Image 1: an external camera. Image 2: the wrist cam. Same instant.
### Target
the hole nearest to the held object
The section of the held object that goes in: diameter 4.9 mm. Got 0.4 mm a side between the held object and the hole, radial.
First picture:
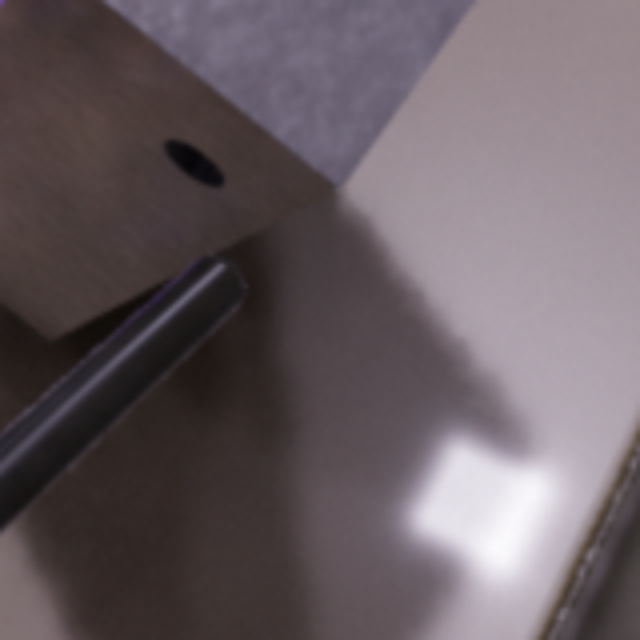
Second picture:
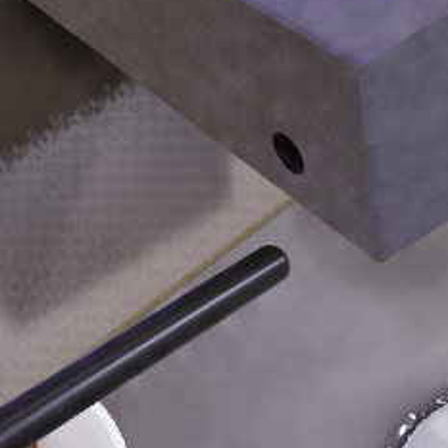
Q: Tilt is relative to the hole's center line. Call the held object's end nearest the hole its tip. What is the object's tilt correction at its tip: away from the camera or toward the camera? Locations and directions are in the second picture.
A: The tip needs 15° toward the camera.
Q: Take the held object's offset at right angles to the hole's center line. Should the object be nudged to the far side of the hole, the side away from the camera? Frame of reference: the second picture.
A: Yes
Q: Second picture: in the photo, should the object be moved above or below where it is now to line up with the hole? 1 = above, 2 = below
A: 1
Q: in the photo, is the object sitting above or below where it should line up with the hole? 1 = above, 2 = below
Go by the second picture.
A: 2
